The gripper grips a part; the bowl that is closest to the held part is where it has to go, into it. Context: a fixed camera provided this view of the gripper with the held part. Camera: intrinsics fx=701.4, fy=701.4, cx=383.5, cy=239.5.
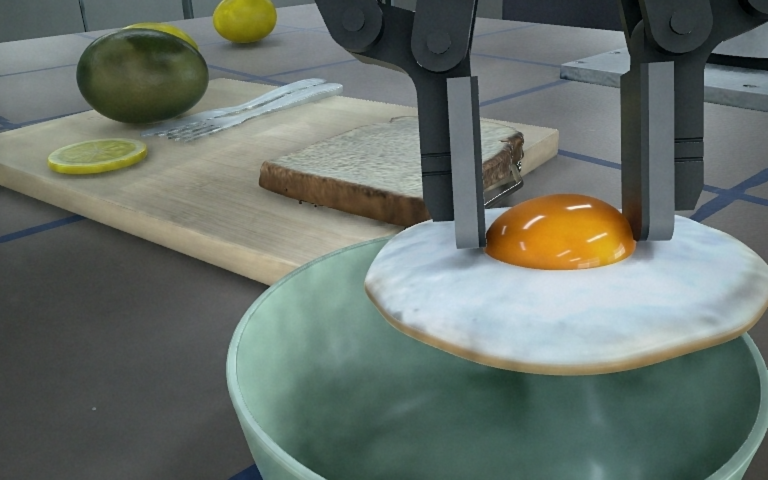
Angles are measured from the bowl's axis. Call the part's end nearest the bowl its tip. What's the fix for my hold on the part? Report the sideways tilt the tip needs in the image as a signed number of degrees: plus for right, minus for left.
-3.7°
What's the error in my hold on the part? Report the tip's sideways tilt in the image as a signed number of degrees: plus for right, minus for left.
3.7°
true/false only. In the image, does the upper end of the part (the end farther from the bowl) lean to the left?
true
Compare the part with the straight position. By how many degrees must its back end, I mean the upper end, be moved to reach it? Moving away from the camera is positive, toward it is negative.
-4.9°
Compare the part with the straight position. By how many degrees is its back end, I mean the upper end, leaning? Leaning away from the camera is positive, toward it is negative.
+4.9°
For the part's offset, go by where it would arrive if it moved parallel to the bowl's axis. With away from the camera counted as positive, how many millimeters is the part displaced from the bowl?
13 mm
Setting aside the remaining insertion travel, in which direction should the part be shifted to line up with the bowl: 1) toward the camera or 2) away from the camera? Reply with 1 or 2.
1
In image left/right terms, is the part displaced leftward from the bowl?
No
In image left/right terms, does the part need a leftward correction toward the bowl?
Yes
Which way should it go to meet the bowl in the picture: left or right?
Left
